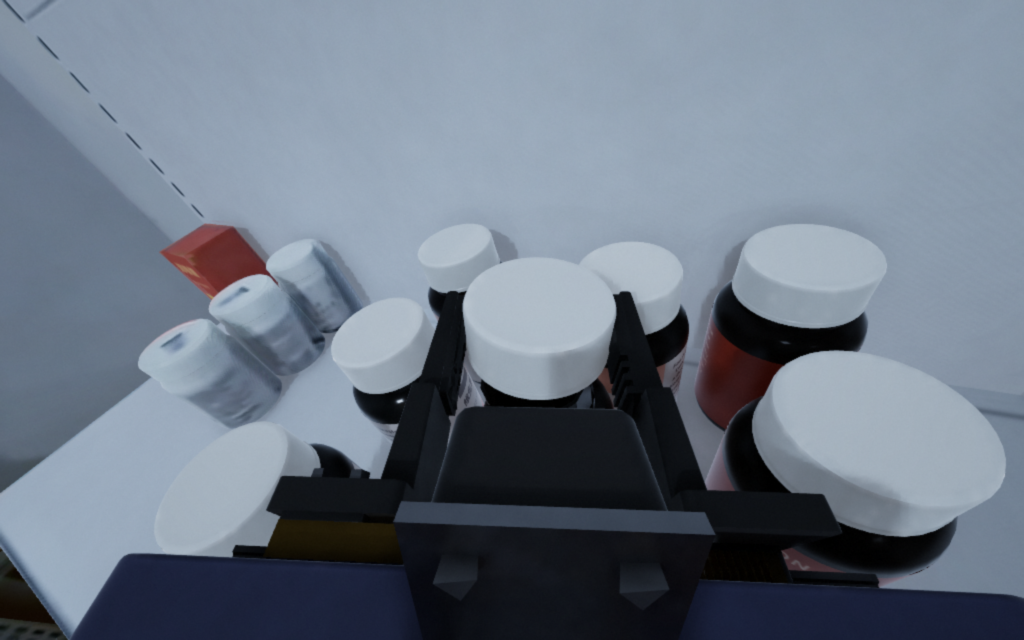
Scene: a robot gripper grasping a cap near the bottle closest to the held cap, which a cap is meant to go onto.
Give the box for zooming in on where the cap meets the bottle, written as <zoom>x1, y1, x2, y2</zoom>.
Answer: <zoom>400, 230, 650, 480</zoom>
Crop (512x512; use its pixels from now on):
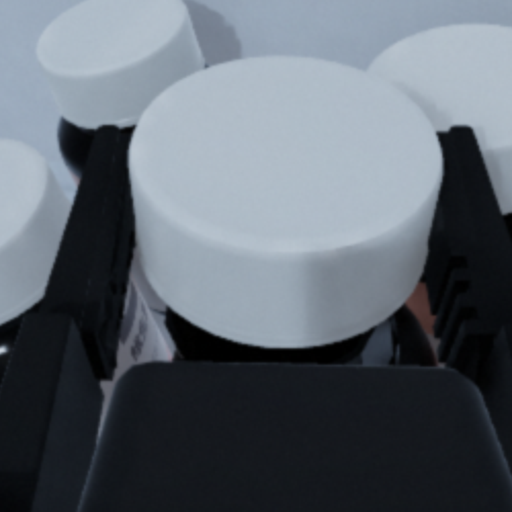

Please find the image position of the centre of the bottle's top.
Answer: [273, 290]

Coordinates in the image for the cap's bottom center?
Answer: [280, 227]

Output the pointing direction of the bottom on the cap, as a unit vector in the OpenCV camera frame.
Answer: [0.02, 0.74, 0.67]

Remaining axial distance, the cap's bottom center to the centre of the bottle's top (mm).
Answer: 17.6 mm

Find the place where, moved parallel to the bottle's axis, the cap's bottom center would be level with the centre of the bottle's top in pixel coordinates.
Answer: [296, 291]

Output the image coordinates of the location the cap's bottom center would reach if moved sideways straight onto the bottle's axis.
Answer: [255, 227]

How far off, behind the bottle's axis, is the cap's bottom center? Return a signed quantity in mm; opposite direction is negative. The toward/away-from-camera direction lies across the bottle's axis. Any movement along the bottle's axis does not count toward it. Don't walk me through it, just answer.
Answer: -1.4

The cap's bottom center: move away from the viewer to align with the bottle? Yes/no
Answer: yes

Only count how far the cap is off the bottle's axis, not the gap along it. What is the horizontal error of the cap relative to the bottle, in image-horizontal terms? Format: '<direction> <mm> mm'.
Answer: right 4.1 mm

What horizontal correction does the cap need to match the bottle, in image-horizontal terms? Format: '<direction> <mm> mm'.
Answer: left 4.1 mm

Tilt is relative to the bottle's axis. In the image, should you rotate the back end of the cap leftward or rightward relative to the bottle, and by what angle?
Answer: Leftward, 11.5°

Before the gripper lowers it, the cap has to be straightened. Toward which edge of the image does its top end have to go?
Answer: Left
